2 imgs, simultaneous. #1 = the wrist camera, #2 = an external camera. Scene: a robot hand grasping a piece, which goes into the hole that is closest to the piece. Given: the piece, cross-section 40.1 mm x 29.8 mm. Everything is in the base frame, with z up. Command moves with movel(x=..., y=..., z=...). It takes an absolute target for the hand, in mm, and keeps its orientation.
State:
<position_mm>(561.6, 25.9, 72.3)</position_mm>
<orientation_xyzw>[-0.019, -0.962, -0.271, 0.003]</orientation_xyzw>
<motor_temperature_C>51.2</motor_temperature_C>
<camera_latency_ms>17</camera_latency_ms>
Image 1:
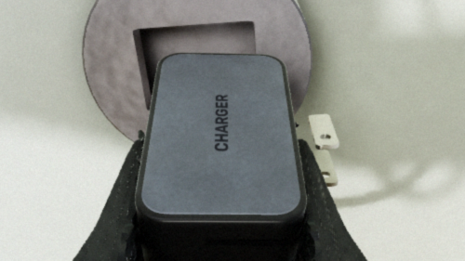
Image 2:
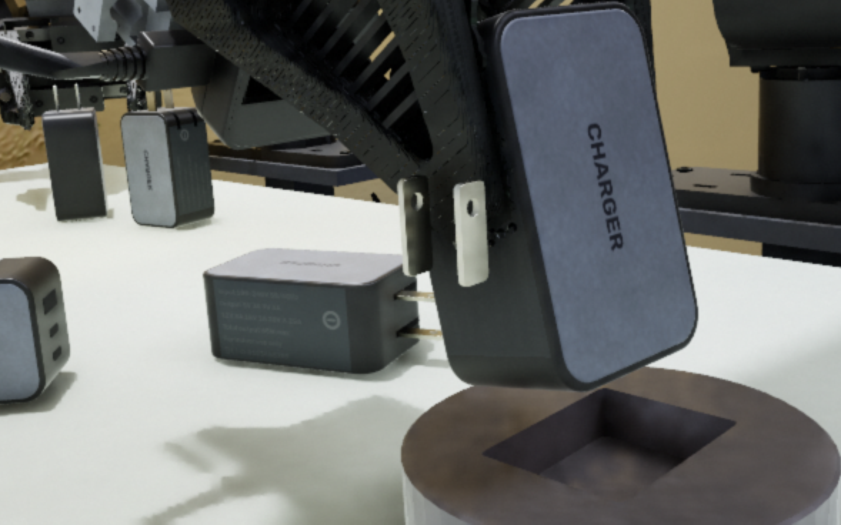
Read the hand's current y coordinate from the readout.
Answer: 25.9 mm
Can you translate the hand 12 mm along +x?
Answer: movel(x=573.6, y=25.9, z=72.3)
